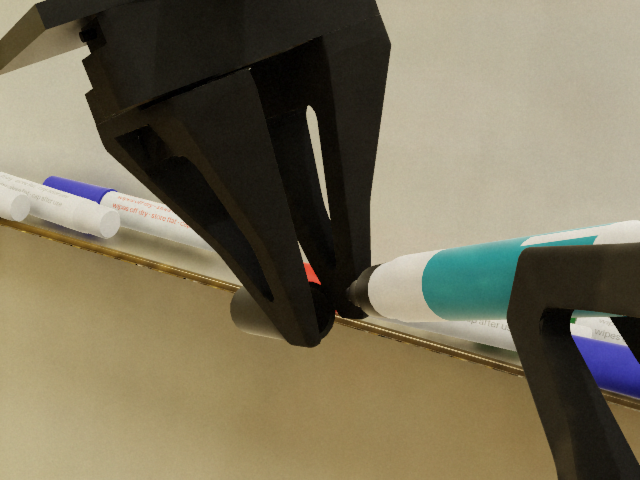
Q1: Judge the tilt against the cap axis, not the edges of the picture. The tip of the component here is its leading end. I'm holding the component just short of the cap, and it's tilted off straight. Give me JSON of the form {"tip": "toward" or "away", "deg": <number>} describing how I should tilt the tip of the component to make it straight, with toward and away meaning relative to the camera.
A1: {"tip": "toward", "deg": 5}

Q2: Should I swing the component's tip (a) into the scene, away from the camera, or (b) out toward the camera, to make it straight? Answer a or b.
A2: b

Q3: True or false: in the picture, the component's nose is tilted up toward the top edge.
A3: False

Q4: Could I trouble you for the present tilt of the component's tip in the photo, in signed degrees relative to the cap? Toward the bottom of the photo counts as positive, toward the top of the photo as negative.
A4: +3°

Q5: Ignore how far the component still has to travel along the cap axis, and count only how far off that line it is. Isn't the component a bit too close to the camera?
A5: No

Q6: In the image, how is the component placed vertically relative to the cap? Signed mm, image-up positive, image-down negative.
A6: +5.7 mm

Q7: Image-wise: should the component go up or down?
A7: Down
